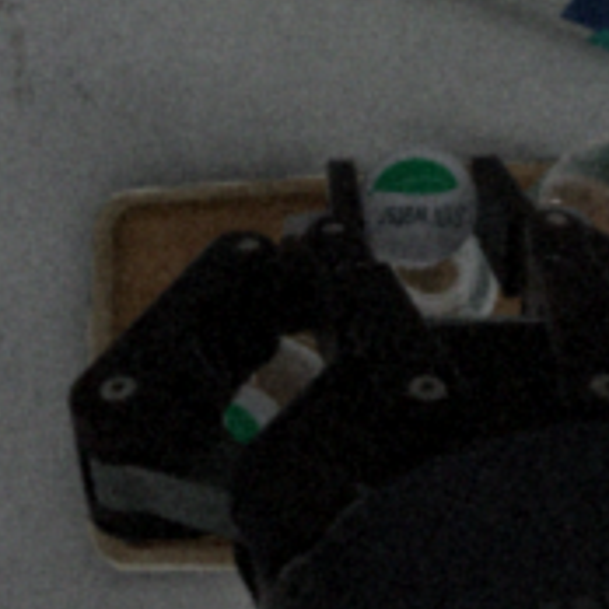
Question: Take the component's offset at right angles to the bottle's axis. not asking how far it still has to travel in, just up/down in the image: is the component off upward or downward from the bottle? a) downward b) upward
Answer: b

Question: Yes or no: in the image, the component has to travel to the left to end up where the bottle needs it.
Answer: No
